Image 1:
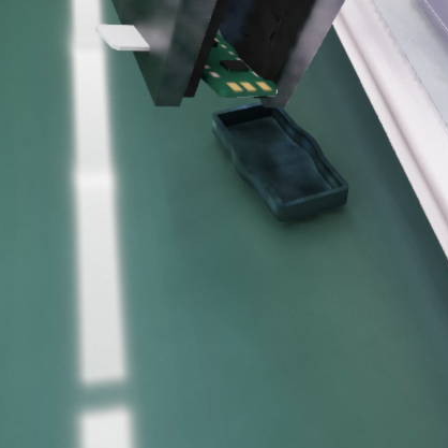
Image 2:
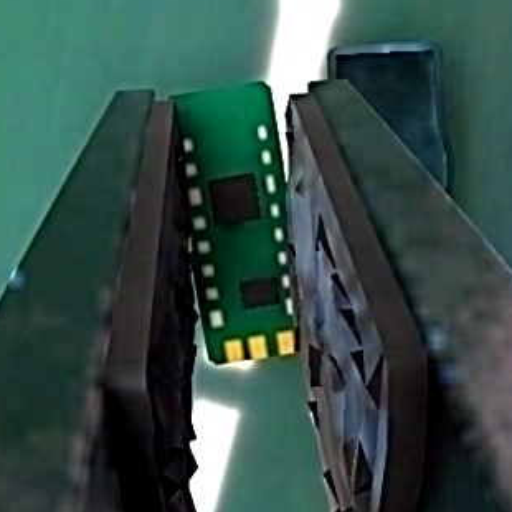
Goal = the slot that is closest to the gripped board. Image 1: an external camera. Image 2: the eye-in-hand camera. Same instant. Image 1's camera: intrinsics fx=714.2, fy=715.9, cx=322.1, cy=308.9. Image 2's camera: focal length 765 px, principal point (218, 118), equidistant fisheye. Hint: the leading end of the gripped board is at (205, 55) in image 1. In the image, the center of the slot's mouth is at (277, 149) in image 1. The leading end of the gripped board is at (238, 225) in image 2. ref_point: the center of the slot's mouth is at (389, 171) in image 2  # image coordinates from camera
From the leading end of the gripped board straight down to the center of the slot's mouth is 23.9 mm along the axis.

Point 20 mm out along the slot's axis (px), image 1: (280, 56)
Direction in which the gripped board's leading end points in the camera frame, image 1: [-0.27, 0.75, 0.60]
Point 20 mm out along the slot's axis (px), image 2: (385, 200)
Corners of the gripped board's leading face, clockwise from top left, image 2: (162, 97), (269, 79), (311, 345), (209, 362)
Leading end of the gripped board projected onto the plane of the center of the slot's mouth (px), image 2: (278, 185)
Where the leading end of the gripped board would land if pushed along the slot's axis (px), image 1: (211, 171)
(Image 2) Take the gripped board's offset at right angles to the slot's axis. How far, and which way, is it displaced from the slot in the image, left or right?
14.8 mm left
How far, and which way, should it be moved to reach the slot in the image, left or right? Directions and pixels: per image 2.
14.8 mm right
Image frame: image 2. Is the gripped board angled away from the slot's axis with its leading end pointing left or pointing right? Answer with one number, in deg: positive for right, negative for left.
-14.4
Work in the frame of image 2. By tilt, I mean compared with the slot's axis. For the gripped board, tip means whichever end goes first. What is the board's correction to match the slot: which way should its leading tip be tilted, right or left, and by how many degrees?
Right, 14.4 degrees
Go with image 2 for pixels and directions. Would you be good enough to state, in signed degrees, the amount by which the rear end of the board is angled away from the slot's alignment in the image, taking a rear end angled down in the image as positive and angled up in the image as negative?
-3.2°
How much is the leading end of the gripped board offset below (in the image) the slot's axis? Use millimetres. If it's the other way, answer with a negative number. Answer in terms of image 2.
2.4
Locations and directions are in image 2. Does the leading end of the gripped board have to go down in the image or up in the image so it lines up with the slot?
Up
